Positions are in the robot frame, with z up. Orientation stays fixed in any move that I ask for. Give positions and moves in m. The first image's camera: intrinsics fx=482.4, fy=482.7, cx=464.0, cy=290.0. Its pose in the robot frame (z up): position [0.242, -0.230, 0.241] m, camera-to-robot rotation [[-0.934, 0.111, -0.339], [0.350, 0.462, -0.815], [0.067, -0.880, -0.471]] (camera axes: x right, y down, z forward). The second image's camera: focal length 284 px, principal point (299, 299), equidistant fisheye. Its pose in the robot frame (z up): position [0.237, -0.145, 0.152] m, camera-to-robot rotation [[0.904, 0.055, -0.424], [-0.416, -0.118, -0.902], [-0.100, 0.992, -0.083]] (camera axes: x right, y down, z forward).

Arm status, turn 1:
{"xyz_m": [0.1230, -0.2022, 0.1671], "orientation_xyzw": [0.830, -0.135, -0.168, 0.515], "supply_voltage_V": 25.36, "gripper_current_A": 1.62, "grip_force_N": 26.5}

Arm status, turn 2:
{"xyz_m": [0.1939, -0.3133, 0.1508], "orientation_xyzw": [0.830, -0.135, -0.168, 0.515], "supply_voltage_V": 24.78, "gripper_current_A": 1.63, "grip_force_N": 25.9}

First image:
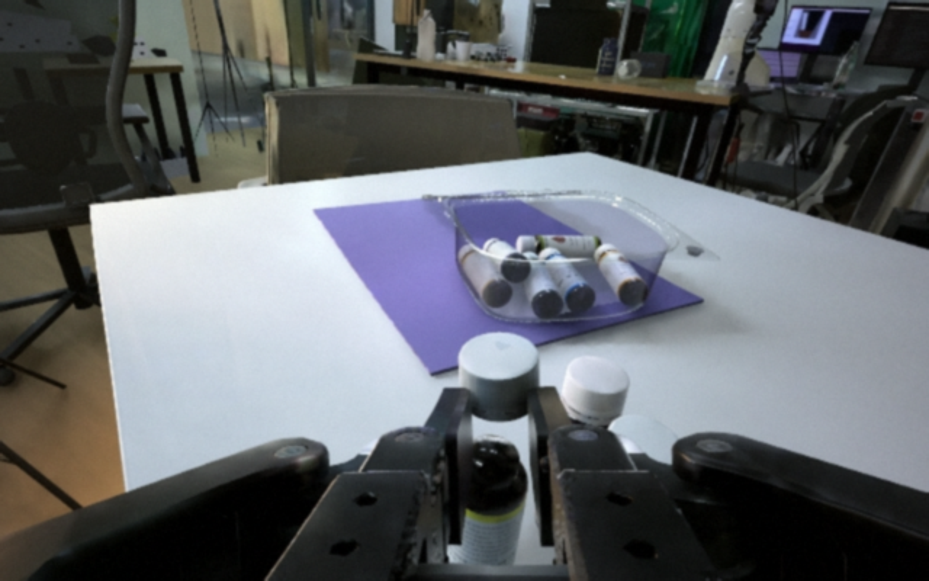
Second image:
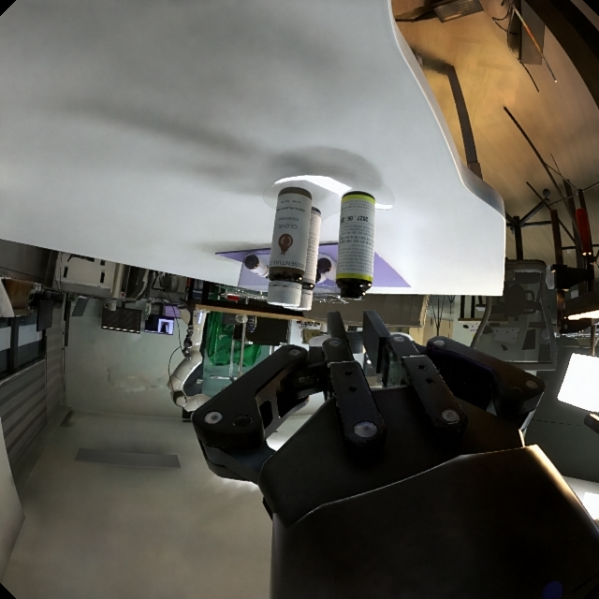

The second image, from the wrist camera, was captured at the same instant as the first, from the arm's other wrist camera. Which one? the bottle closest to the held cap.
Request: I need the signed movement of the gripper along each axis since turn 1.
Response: [0.0709, -0.1111, -0.0163]
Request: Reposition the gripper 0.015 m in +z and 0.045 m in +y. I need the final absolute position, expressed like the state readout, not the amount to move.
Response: [0.1939, -0.2683, 0.1658]
